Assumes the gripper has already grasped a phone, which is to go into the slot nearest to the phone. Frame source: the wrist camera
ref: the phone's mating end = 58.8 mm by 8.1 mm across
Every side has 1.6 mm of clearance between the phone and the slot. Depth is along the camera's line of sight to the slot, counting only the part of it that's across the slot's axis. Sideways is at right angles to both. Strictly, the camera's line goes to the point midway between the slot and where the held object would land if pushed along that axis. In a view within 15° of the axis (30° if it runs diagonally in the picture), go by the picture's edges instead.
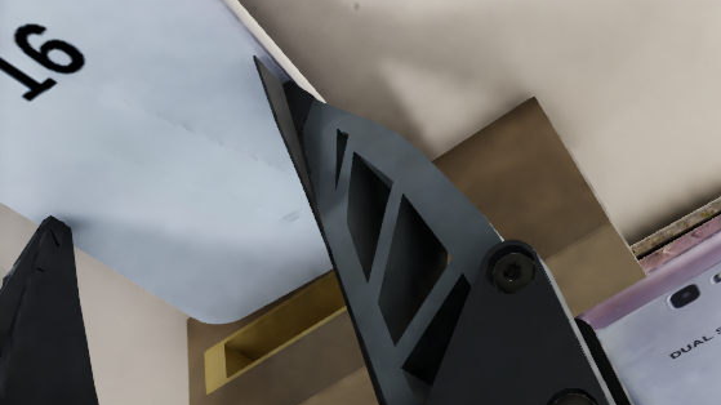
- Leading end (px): [311, 266]
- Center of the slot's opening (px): [322, 300]
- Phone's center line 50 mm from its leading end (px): [177, 157]
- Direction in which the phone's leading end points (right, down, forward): [0.44, 0.50, 0.75]
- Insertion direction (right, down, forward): [0.52, 0.53, 0.67]
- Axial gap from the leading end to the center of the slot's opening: 5 mm
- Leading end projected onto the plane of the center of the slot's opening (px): [324, 276]
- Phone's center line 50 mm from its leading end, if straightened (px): [162, 150]

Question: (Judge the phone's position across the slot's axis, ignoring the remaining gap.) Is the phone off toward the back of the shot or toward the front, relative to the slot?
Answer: Toward the back

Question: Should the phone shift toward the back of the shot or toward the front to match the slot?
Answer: Toward the front

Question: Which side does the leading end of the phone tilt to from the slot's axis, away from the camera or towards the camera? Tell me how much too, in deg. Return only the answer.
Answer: Away, 7°

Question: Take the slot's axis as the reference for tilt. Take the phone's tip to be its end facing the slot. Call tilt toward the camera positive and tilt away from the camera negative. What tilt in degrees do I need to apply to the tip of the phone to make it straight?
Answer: +7°

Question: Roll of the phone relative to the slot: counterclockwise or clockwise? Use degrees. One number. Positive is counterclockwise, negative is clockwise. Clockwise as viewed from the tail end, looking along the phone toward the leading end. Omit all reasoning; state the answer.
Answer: -1
